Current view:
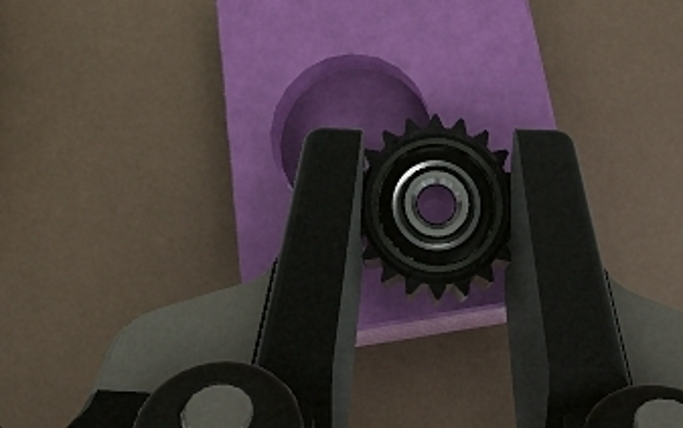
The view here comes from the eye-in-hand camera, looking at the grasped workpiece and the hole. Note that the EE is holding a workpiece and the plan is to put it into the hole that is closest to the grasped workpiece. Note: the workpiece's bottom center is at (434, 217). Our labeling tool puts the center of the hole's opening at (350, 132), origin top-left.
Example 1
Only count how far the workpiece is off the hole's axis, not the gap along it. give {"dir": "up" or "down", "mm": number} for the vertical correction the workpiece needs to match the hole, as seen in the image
{"dir": "up", "mm": 13}
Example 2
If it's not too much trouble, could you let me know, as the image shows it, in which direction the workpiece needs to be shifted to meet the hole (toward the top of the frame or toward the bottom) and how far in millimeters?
Toward the top of the frame, 13 mm
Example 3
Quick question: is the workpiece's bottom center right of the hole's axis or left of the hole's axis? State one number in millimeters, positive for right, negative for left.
12
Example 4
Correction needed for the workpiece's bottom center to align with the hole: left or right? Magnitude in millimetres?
12 mm left
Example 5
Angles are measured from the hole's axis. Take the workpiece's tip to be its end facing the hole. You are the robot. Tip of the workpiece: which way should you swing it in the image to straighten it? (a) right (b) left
a
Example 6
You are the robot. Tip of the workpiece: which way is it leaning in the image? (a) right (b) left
b
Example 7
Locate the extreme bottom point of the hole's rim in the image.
(349, 215)
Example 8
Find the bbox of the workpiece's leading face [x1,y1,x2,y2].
[351, 135, 518, 306]
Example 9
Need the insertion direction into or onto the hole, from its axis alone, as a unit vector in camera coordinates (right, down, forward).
[0.12, 0.40, 0.91]
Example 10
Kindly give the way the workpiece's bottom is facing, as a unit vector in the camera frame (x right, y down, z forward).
[0.04, 0.39, 0.92]
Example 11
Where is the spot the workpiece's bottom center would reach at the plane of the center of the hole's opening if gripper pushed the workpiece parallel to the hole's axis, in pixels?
(439, 230)
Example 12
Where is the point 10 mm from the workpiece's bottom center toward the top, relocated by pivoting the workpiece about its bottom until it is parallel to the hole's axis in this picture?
(428, 203)
